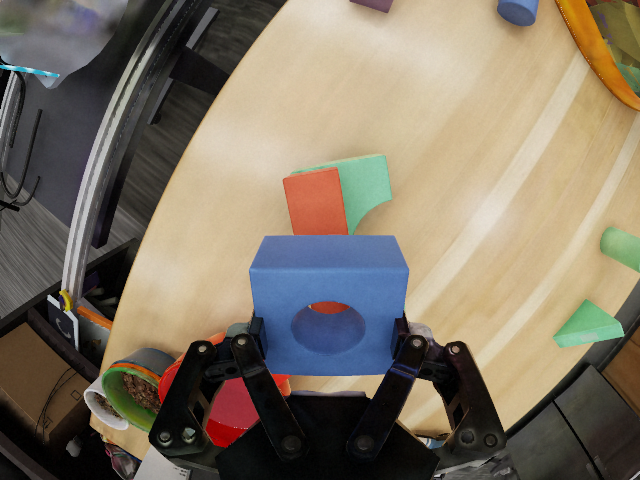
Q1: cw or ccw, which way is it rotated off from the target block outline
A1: cw
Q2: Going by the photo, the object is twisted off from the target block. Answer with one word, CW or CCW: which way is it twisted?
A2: CW
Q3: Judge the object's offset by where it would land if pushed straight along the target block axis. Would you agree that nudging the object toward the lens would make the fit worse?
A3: Yes
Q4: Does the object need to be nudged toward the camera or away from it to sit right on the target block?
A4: Away from it
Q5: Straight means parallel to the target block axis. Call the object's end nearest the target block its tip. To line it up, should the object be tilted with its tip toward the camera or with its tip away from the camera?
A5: Tilt it 9° with its tip away from the camera.
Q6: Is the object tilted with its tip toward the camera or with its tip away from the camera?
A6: It's tilted 9° with its tip toward the camera.
